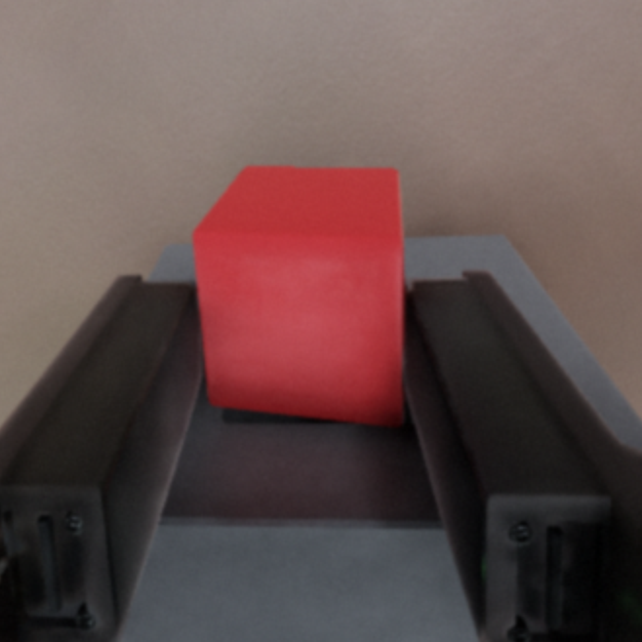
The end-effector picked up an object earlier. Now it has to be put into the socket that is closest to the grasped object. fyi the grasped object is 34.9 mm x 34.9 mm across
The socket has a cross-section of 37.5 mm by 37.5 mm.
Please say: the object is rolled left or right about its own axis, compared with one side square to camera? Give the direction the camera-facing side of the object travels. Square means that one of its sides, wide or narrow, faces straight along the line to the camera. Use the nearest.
Left

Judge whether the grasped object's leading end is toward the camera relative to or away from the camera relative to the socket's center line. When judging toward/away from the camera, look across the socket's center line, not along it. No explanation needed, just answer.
Toward

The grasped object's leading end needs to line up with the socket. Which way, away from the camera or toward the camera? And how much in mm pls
2.3 mm away

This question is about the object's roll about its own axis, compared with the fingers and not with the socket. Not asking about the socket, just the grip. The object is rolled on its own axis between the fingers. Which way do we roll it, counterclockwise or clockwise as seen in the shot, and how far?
Counterclockwise, 8°

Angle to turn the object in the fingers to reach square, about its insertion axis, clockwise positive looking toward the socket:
-8°

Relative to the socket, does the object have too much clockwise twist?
Yes.

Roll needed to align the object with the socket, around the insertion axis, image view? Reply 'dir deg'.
ccw 8

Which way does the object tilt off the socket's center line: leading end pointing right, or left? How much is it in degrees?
1 deg left

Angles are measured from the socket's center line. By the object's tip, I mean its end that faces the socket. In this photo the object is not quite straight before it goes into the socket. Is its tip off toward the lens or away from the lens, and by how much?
Toward the lens, 2°

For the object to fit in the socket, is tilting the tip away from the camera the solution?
Yes

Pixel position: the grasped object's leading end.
[314, 354]

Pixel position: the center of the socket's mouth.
[323, 349]

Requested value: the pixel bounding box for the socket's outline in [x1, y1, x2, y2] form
[220, 294, 435, 423]

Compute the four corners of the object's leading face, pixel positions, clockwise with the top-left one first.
[253, 300], [400, 310], [405, 432], [206, 409]

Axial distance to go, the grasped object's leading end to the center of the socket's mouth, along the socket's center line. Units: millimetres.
0.8 mm

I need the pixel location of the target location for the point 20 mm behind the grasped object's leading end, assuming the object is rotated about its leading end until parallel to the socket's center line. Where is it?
[309, 267]

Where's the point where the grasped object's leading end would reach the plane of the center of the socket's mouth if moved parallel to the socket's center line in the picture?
[315, 357]

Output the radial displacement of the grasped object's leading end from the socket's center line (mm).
2.9
